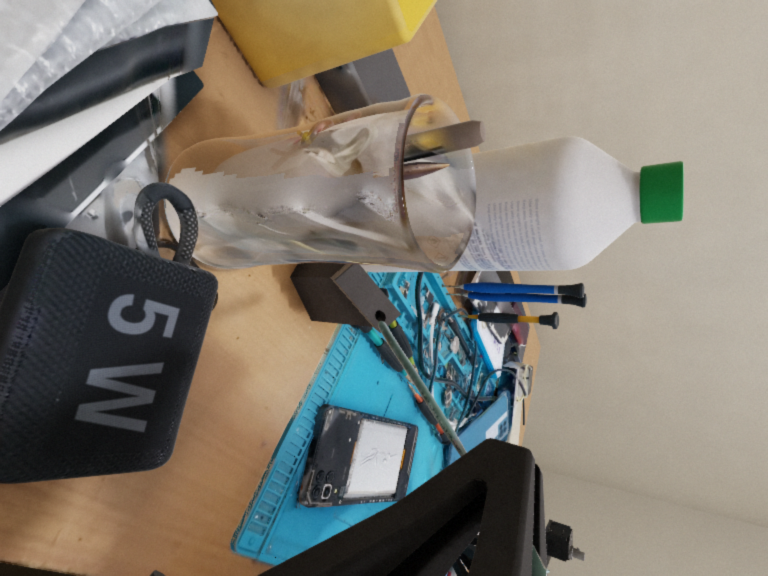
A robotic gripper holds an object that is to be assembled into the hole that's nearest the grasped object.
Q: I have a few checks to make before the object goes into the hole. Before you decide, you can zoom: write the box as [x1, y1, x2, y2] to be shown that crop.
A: [330, 270, 430, 370]
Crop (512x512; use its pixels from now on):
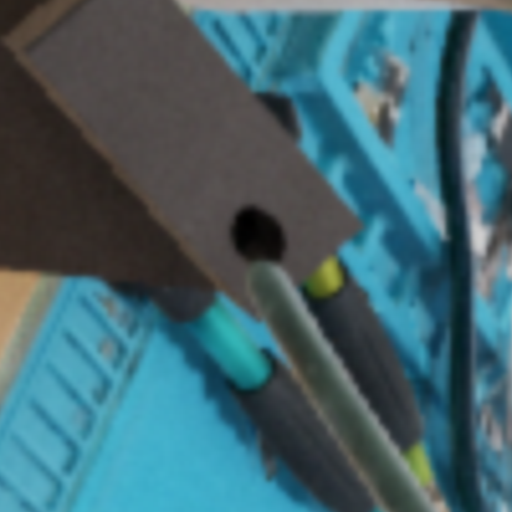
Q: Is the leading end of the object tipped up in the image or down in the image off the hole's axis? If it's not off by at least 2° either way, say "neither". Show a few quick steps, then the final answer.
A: Leading end at (262, 277)
30 mm back along its center line: (341, 405)
If it were straight, that would be at (335, 330)
The difference has a component of 78.1 px down in the image
At about 10.67 px/mm, that's 78.1 / 10.67 = 7.3 mm
Its tail end leans asin(7.3 / 30) = 14° that way, so its leading end points up in the image
Final answer: Up
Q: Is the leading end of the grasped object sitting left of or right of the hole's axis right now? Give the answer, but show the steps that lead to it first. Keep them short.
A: Leading end at (262, 277), hole at (258, 237)
Gap along the axis ≈ 29.0 mm
Pushed straight in, it lands at (207, 237)
Its miss has a component of 50.7 px left
Scale that way ≈ 8.19 px/mm
Offset = 50.7 / 8.19 = 6.2 mm
Final answer: Left
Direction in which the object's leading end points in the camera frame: [-0.25, -0.32, 0.91]
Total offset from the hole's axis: 6.2 mm
